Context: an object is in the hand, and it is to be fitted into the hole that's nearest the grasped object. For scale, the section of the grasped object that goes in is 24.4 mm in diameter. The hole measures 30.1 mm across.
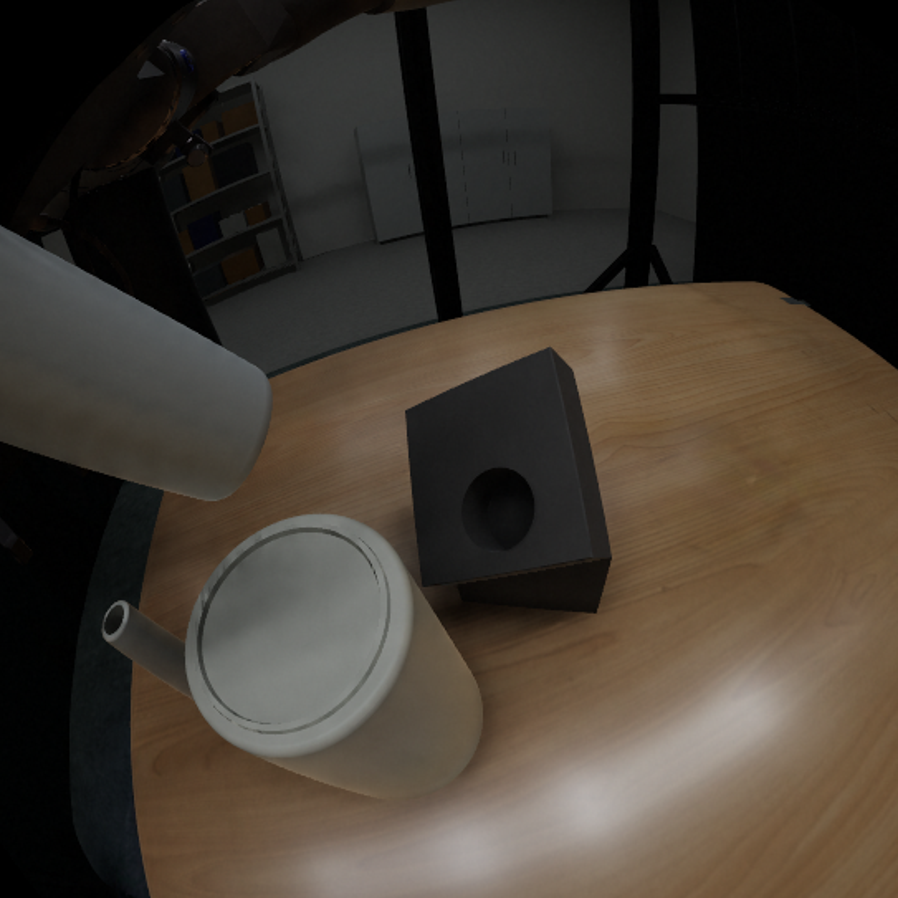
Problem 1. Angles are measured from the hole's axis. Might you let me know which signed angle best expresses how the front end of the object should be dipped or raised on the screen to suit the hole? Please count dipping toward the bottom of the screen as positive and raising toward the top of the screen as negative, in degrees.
-7°

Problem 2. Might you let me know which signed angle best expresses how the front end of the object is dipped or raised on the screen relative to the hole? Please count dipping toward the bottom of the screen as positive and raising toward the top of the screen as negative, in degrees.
+7°

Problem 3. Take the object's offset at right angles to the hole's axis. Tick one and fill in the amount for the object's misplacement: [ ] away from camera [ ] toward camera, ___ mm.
Toward camera, 5 mm

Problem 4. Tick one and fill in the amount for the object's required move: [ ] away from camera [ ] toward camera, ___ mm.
Away from camera, 5 mm

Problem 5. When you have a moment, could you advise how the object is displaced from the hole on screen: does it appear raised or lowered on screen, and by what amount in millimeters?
Raised, 4 mm

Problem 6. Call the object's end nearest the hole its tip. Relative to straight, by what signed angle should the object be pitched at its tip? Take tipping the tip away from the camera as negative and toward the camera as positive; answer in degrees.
+8°

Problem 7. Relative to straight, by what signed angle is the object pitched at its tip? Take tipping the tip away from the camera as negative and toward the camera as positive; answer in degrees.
-8°
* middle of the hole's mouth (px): (496, 509)
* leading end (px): (233, 434)
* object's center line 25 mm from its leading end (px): (108, 383)
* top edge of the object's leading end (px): (257, 370)
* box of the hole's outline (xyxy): [461, 467, 534, 551]
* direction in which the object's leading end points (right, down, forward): [0.35, 0.18, 0.92]
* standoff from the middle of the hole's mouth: 97 mm
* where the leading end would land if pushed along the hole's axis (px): (509, 499)
